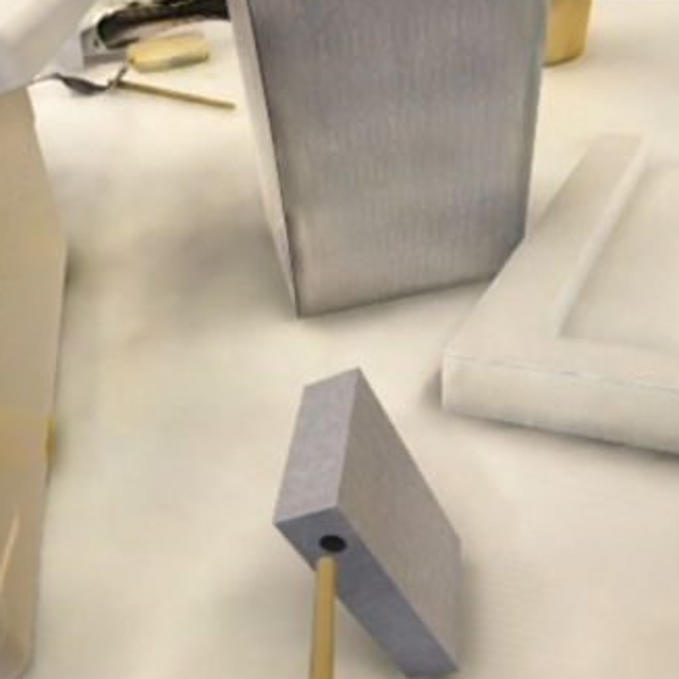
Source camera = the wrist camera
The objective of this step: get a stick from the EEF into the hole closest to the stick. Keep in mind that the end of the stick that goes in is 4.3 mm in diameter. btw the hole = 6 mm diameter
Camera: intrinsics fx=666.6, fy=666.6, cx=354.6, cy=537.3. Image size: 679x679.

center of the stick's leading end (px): (325,562)
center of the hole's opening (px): (332,543)
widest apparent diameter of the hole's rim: 28 px
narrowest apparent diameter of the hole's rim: 17 px
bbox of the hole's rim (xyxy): [319, 535, 346, 552]
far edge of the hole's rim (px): (331,552)
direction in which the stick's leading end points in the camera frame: [-0.01, -0.66, 0.75]
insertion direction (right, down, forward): [0.10, -0.77, 0.63]

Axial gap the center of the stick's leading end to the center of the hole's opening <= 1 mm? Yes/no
no
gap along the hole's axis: 7.7 mm
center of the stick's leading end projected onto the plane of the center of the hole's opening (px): (330,533)

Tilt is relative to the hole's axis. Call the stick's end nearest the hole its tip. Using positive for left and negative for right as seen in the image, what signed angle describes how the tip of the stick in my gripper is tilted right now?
5°

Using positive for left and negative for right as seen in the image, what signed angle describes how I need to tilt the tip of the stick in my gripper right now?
-5°

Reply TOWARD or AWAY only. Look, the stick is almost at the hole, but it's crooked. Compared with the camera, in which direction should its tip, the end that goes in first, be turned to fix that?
TOWARD

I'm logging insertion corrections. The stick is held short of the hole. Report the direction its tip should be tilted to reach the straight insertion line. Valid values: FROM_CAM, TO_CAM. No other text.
TO_CAM

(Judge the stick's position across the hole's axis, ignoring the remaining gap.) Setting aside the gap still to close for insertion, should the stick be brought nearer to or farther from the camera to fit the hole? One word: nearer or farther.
farther

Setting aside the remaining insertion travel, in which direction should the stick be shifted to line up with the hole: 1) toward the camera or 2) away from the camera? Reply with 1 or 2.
2
